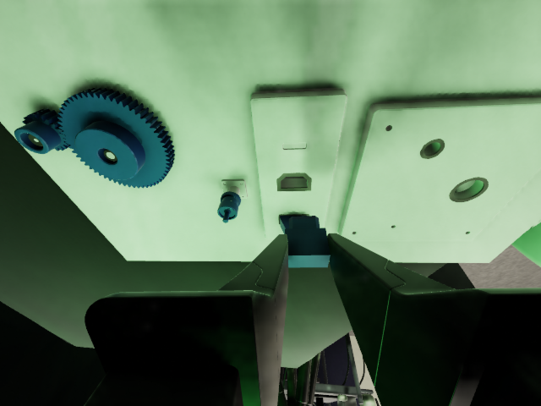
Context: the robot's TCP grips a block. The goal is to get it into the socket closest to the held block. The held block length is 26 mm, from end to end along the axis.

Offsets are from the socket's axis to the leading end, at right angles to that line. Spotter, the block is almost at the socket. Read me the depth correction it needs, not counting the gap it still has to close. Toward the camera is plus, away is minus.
+3 mm

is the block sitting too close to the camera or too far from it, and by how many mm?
too far from the camera, 3 mm

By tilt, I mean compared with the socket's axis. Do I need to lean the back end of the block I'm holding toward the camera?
Yes.

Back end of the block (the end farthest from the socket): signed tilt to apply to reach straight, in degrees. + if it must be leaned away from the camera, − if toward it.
-3°

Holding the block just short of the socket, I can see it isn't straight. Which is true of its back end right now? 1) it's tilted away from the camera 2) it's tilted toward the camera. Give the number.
1

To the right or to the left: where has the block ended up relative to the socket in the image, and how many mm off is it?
To the right, 4 mm

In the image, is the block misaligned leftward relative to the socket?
No
